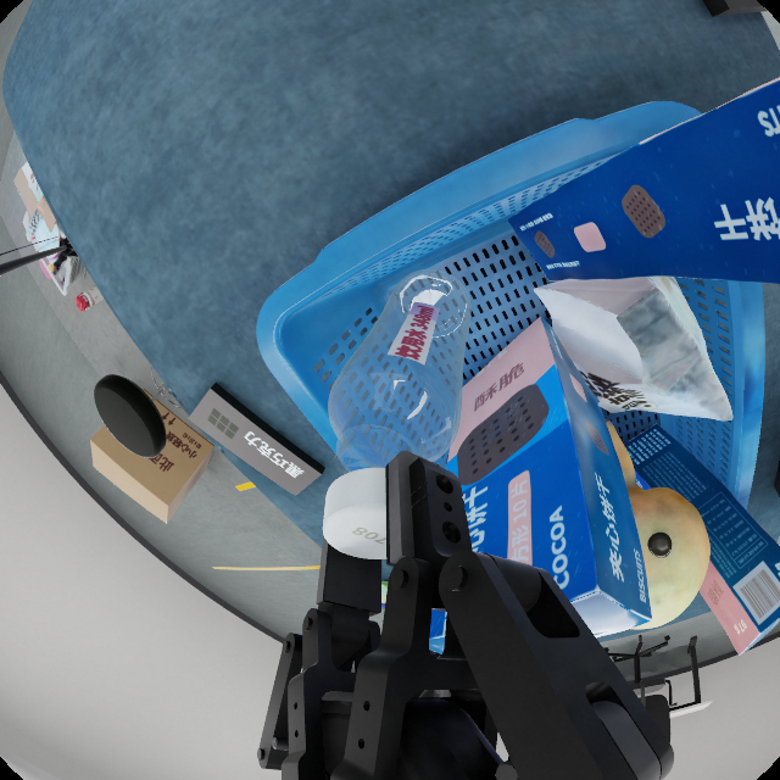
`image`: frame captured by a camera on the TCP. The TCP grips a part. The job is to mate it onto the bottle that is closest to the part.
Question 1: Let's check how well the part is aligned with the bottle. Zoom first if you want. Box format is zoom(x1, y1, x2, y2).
zoom(280, 380, 480, 580)
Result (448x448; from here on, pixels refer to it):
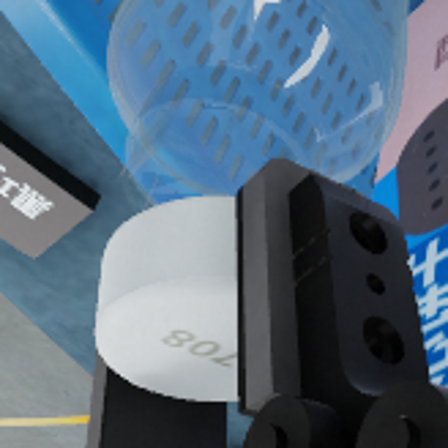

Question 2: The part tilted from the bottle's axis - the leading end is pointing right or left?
Left

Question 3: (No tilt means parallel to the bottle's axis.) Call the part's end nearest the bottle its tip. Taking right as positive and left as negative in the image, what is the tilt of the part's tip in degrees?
-15°
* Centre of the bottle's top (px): [205, 207]
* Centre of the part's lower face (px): [217, 262]
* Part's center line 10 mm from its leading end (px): [217, 316]
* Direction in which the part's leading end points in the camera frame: [-0.02, -0.62, 0.79]
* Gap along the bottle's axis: 10.2 mm
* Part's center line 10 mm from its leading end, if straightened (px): [200, 312]
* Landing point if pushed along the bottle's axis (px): [233, 216]
